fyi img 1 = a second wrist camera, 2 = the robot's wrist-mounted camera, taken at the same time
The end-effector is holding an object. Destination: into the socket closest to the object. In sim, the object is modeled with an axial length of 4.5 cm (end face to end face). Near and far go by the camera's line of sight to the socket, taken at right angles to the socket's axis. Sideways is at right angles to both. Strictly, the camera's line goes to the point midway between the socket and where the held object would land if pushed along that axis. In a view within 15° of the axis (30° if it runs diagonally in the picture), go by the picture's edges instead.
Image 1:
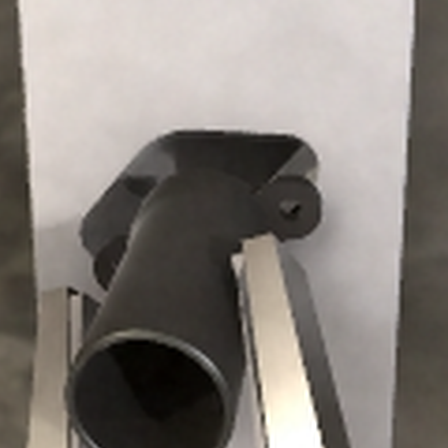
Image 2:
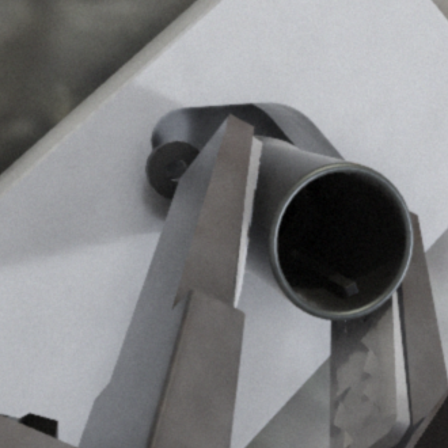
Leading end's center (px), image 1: (206, 233)
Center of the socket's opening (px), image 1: (195, 202)
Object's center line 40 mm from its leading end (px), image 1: (156, 384)
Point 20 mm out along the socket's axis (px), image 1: (172, 262)
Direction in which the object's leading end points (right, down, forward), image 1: [0.17, -0.25, 0.95]
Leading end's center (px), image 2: (251, 200)
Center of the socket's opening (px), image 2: (264, 171)
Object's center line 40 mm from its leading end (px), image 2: (330, 235)
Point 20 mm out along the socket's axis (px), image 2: (300, 183)
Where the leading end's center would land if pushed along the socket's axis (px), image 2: (250, 199)
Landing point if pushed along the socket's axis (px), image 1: (207, 231)
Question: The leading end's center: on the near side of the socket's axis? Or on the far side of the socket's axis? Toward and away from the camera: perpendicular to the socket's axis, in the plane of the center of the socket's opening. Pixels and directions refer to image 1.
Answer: Far side
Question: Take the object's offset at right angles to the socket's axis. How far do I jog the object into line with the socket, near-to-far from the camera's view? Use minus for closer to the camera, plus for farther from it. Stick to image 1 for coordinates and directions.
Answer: -4.5 mm
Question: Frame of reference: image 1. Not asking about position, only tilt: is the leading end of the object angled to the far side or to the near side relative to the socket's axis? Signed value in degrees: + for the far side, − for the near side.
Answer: 0
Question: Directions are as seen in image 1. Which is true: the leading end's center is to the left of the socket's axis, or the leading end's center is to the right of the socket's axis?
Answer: Right
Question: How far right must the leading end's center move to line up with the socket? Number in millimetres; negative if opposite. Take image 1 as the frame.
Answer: -3.6
